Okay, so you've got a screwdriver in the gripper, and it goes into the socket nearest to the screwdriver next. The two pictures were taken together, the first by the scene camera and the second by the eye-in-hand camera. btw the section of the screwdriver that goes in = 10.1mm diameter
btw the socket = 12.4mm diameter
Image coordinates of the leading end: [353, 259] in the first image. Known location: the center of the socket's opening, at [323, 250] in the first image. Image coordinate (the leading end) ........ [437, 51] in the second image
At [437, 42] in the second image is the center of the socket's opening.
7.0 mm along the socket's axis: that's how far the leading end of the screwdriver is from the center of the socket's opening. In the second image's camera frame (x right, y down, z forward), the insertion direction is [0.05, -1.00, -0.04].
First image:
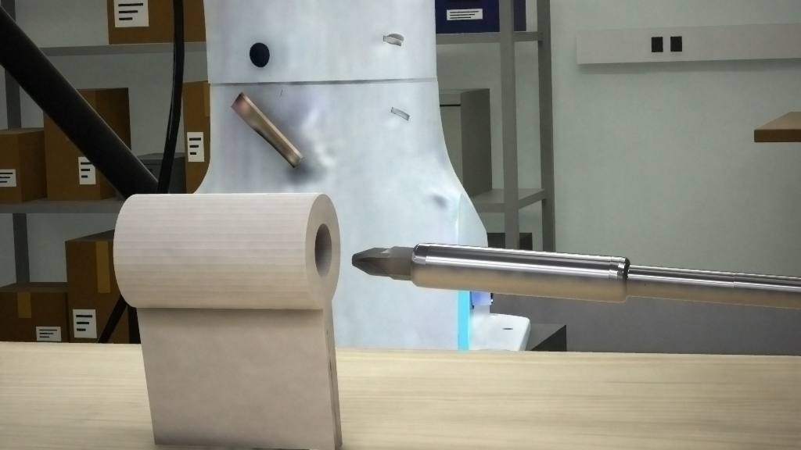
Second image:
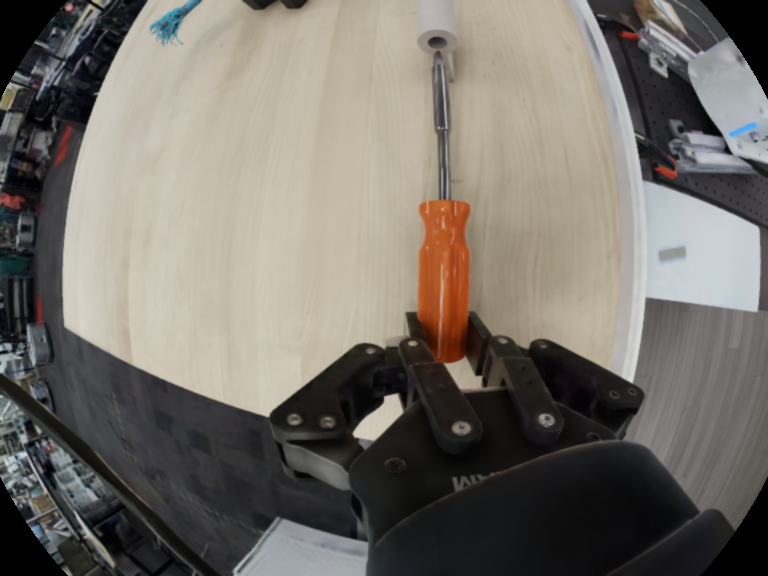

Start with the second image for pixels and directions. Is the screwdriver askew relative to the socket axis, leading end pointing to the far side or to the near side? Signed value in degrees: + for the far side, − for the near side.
-4
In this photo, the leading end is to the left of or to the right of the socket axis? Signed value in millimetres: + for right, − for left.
-0.2
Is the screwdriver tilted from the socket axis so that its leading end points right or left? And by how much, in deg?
1 degree left
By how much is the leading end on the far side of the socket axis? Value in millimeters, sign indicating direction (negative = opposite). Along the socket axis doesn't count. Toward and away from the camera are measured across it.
2.0
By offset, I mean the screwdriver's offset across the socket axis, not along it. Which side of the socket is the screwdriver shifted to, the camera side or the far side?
The far side, 2.0 mm.
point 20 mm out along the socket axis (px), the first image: [409, 251]
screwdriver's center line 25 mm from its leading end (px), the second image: [440, 81]
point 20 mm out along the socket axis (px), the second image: [438, 63]
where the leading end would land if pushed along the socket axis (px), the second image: [437, 44]
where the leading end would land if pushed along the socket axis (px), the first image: [323, 259]
